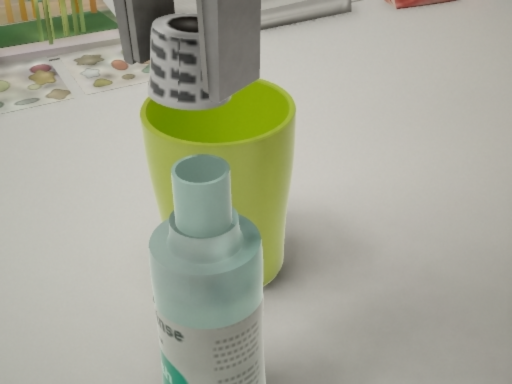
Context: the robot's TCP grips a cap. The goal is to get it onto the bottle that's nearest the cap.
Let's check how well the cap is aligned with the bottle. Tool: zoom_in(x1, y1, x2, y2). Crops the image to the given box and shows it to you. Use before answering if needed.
zoom_in(50, 0, 290, 240)
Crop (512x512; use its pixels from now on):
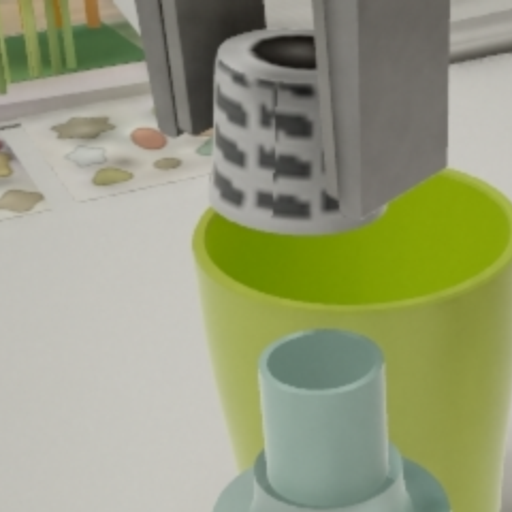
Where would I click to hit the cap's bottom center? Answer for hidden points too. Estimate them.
(297, 198)
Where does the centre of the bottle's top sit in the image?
(321, 360)
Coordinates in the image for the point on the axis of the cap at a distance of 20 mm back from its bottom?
(302, 73)
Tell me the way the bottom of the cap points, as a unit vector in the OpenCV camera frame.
[-0.07, 0.87, 0.50]
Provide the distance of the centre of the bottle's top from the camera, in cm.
27.7 cm
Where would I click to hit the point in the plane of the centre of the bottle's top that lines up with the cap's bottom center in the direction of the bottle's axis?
(307, 342)
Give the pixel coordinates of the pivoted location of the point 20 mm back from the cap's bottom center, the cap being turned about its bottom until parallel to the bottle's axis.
(289, 75)
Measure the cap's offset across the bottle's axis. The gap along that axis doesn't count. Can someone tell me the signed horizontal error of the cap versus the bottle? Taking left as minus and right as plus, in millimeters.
-1.9 mm
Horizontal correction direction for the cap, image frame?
right
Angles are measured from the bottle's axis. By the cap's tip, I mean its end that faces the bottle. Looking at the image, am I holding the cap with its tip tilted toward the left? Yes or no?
Yes
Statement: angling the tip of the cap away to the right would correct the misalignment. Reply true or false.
true
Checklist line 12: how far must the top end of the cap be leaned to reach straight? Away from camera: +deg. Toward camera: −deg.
-3°
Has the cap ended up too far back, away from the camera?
Yes
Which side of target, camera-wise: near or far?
Far.
